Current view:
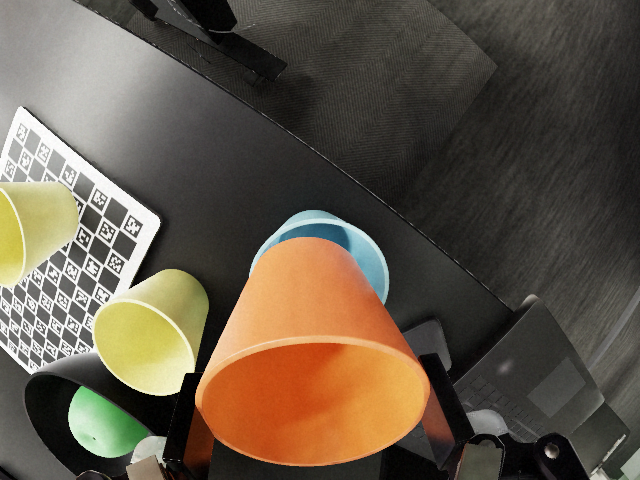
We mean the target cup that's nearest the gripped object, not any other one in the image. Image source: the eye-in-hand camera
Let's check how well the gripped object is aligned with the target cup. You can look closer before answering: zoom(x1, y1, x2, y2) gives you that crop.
zoom(120, 90, 510, 480)
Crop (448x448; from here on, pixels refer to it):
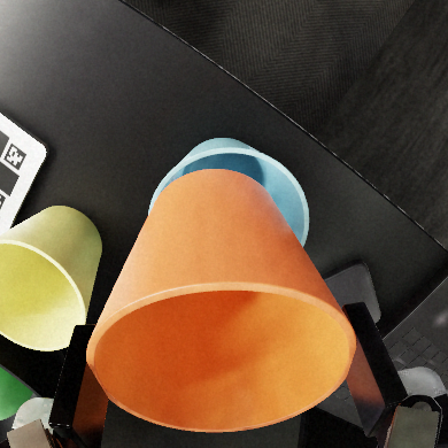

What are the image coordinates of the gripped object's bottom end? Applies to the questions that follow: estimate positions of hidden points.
(214, 224)

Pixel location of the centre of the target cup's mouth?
(229, 228)

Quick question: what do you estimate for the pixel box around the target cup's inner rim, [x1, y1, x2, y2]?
[153, 153, 303, 291]

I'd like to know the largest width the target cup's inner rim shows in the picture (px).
152

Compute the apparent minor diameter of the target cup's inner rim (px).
137

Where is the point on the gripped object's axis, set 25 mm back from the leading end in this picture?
(216, 260)

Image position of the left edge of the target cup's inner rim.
(153, 234)

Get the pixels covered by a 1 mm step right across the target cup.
2.1

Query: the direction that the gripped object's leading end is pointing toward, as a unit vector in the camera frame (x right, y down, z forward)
[-0.07, -0.44, 0.90]

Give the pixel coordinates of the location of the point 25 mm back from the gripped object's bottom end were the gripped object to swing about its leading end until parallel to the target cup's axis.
(215, 250)

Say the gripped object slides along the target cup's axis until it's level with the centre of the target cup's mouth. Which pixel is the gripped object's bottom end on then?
(213, 219)

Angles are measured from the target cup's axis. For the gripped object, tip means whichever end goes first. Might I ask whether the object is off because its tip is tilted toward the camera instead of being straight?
Yes

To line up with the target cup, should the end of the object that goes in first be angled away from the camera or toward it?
away

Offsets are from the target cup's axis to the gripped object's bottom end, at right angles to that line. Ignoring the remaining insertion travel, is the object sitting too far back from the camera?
No.
